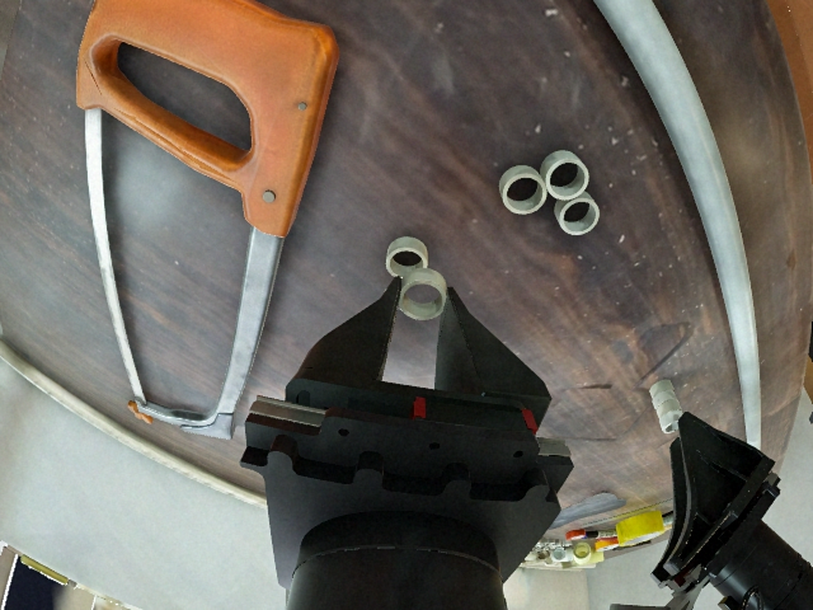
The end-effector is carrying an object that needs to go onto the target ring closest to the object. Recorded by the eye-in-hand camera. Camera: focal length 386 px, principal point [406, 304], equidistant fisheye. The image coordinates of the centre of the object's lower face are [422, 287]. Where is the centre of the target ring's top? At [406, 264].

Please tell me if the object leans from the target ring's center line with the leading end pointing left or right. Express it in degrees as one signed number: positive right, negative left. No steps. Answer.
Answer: 1

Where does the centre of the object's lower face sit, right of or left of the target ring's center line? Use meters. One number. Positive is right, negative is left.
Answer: 0.008

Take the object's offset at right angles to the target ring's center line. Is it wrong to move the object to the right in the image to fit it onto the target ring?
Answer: Yes

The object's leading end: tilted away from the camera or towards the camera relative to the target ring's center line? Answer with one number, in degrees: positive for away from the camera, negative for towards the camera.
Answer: 7

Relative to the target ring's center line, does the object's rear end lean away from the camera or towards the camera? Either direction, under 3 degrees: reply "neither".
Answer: Towards

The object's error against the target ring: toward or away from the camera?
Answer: Toward

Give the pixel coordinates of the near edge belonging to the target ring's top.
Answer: [407, 247]

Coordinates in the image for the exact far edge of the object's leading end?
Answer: [421, 306]

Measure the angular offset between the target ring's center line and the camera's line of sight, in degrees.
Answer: 37 degrees

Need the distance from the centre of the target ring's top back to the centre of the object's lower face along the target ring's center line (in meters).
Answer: 0.025 m

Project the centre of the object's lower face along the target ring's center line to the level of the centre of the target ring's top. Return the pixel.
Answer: [423, 255]
